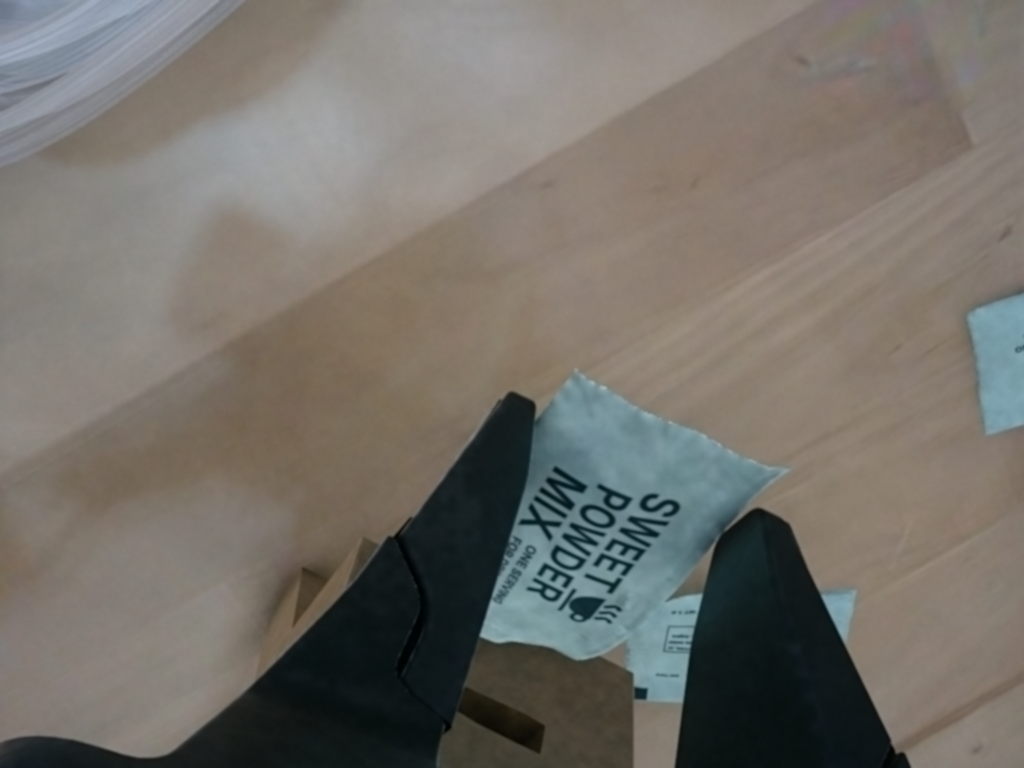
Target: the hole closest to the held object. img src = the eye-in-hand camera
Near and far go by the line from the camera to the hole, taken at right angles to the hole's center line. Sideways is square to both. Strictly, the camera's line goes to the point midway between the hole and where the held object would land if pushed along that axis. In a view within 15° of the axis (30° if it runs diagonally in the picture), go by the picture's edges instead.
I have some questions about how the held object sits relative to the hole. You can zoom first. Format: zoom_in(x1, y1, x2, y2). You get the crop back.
zoom_in(330, 148, 950, 768)
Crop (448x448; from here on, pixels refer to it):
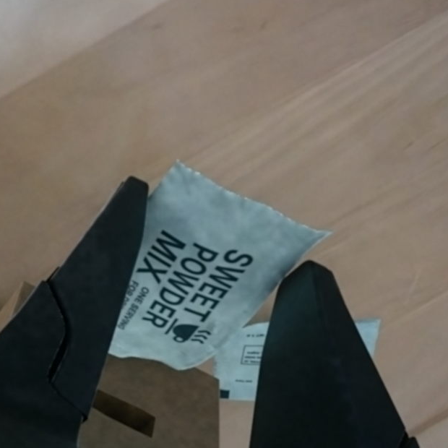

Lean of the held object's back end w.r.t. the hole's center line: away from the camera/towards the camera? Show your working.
If it were straight, the held object would be seen about 46° from end-on
It's seen about 36° from end-on
Its back end leans 46 - 36 = 10° towards the camera, so its leading end points away from the camera
So: towards

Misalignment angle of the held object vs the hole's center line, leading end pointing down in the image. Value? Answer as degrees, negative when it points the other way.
0

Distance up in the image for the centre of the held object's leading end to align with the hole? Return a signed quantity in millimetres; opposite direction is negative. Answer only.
-5.0
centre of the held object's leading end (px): [113, 349]
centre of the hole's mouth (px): [95, 398]
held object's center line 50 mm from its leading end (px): [229, 231]
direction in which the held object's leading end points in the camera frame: [-0.43, 0.60, 0.67]
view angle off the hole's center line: 42°

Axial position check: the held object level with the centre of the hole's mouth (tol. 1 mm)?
no
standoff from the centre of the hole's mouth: 15.9 mm
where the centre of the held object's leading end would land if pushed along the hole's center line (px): [80, 383]
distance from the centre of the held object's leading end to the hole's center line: 5.1 mm
